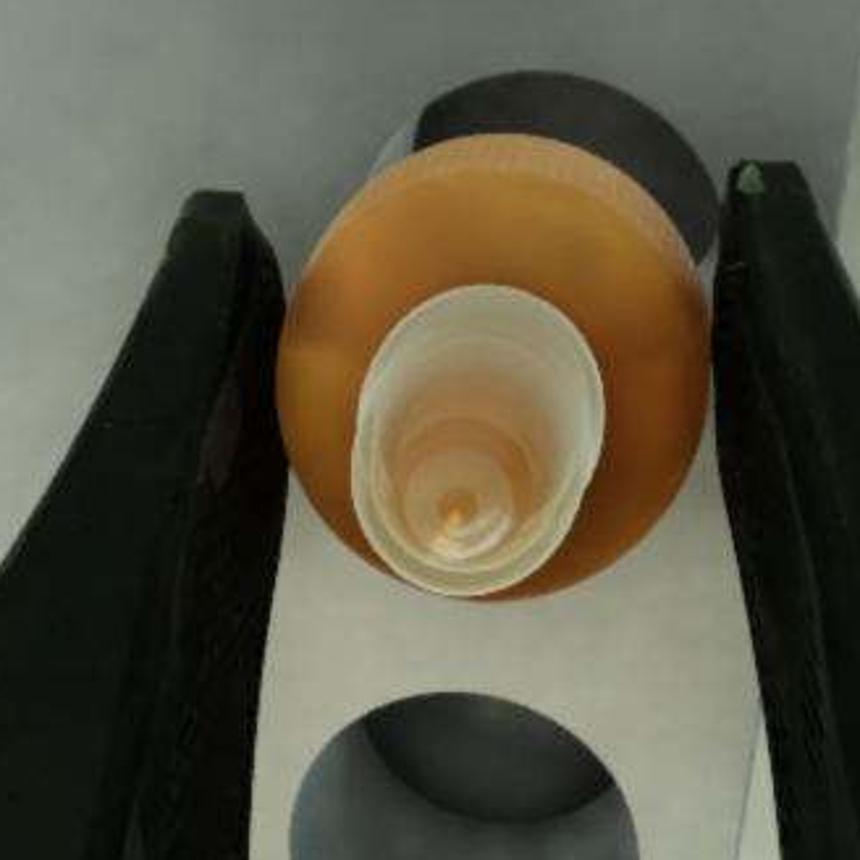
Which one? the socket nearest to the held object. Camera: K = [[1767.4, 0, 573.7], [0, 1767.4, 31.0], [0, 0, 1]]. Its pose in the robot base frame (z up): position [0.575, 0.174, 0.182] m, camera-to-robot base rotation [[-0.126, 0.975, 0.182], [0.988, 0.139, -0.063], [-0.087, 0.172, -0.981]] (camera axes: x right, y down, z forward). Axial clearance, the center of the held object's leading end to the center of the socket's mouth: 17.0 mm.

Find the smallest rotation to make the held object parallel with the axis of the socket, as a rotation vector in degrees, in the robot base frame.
[2, 12, 0]
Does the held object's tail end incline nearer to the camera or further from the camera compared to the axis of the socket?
Nearer
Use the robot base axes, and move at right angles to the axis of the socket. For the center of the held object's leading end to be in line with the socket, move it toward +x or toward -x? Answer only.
-x
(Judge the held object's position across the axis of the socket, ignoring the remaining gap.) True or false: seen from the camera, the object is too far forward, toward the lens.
False
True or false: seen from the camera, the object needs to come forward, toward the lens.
True
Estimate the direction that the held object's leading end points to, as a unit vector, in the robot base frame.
[0.22, -0.04, -0.98]
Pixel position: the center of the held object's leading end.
[502, 339]
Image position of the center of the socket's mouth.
[539, 256]
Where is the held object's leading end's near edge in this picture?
[573, 145]
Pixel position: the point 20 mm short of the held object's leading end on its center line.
[485, 380]
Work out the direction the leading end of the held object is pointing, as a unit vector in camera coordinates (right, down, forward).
[0.02, 0.04, 1.00]
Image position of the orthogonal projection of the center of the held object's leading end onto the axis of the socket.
[516, 320]
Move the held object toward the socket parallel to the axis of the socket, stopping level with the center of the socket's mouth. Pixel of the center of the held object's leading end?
[527, 273]
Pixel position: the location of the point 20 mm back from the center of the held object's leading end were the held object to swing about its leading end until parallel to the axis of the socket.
[465, 440]
